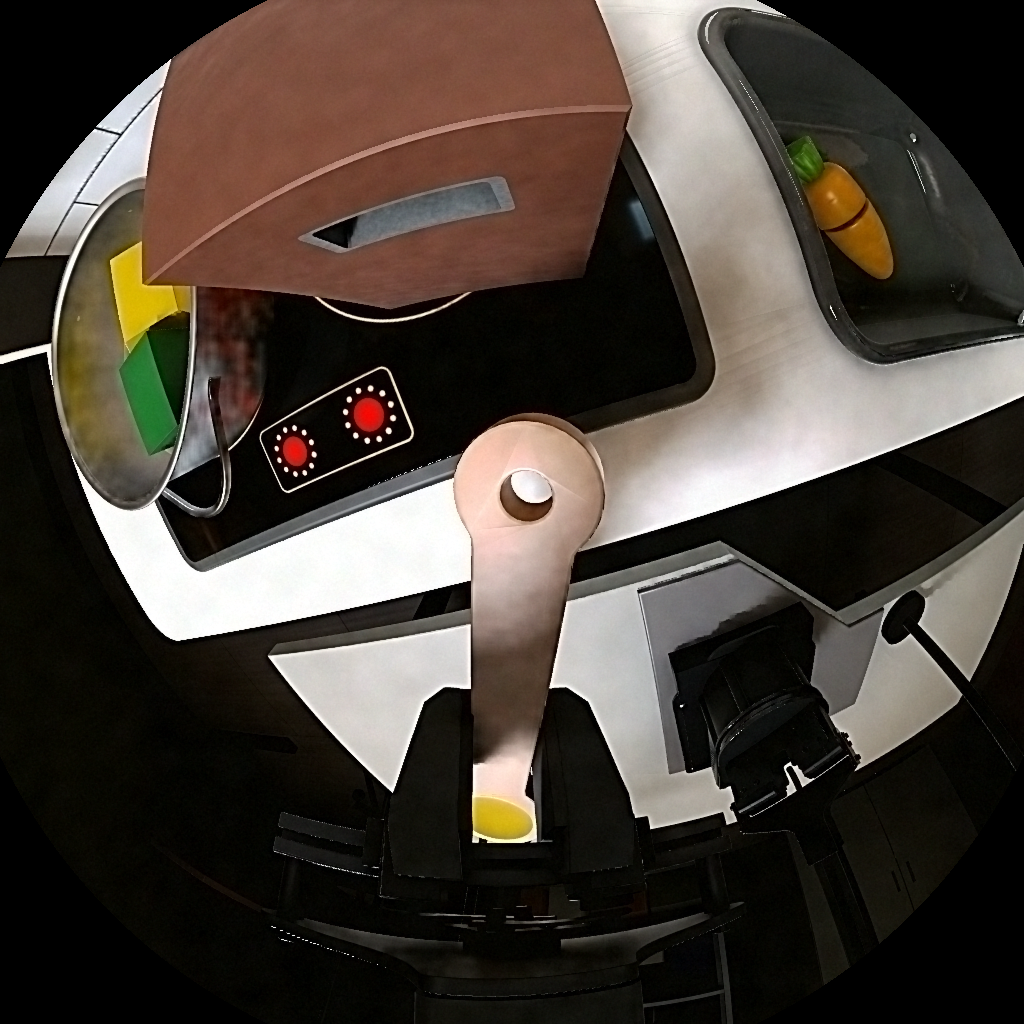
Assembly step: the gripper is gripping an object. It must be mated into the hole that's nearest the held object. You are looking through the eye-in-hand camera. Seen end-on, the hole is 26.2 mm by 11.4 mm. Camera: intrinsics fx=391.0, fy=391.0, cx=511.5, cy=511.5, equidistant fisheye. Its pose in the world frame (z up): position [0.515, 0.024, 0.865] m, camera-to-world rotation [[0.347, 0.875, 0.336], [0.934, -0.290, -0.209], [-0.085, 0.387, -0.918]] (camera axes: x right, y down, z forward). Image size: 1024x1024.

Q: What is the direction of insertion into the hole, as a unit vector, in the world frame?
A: [-0.97, 0.23, 0.00]

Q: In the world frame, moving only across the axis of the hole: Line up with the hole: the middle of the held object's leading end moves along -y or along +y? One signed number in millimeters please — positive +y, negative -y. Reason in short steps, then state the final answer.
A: Move right ≈ -14.7 mm, along [0.23, 0.96, -0.17]
Move farther from the camera ≈ 0.4 mm, along [-0.04, -0.17, -0.99]
y: -14.7 × 0.96 + 0.4 × -0.17 = -14.2 mm
Final answer: -14.2

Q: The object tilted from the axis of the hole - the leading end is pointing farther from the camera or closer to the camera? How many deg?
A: Closer, 2°

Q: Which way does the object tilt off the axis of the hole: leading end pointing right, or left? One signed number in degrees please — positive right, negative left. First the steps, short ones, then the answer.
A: Leading end at (536, 416)
50 mm back along its center line: (513, 667)
If it were straight, that would be at (560, 669)
The difference has a component of 45.7 px left
At about 4.91 px/mm, that's 45.7 / 4.91 = 9.3 mm
Its back end leans asin(9.3 / 50) = 11° that way, so its leading end points right
Final answer: 11

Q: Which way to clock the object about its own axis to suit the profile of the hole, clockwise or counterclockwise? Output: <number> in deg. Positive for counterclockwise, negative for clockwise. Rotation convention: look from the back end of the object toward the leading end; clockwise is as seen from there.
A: -5

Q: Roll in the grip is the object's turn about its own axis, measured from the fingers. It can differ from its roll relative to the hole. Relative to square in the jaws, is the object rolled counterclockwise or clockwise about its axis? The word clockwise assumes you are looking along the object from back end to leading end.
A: Counterclockwise

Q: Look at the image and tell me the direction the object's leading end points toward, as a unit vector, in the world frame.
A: [-0.91, 0.41, 0.00]

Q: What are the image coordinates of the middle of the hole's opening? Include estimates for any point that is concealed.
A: (406, 216)

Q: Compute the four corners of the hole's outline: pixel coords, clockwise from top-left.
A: (309, 234), (488, 180), (502, 209), (347, 249)

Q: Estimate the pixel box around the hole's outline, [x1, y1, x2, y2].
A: [309, 180, 502, 249]

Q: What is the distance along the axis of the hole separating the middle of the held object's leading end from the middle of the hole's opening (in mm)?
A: 33.0 mm

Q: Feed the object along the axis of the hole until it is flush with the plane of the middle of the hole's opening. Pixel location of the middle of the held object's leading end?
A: (508, 201)

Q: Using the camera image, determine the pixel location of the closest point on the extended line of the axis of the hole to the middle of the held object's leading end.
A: (436, 430)

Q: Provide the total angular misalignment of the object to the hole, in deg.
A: 11°
